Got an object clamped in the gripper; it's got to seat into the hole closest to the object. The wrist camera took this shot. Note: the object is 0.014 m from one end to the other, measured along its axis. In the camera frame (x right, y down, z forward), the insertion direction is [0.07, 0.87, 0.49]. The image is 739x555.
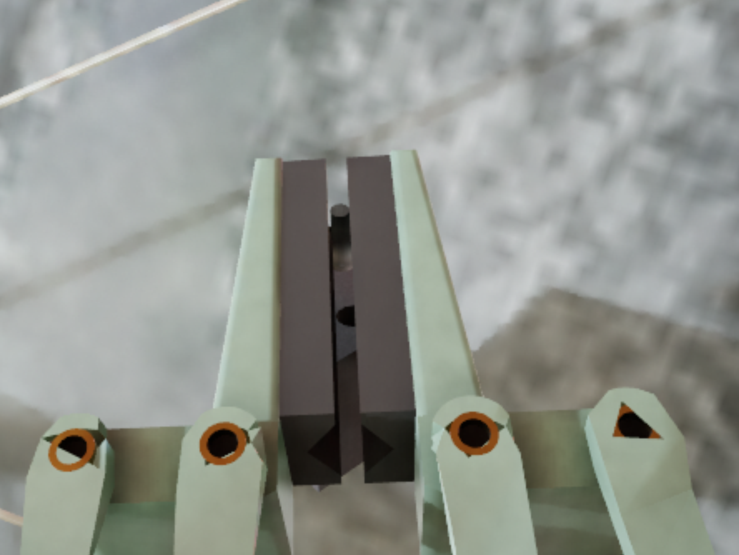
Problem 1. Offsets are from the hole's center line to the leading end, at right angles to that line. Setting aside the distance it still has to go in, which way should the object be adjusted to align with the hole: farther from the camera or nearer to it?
Nearer
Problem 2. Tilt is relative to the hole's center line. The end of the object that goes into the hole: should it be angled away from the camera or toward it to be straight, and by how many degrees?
Toward the camera, 12.5°
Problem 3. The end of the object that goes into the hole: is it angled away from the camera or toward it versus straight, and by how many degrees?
Away from the camera, 12.5°
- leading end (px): (342, 263)
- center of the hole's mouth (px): (354, 315)
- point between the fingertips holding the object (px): (339, 208)
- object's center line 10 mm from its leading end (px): (340, 224)
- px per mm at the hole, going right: 5.1
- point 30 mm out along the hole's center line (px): (348, 178)
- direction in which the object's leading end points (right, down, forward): [0.08, 0.74, 0.67]
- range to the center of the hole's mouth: 17.8 cm
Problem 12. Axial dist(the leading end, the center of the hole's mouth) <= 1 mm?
no
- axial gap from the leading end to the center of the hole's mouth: 11 mm
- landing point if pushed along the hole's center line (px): (344, 309)
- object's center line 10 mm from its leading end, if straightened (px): (340, 217)
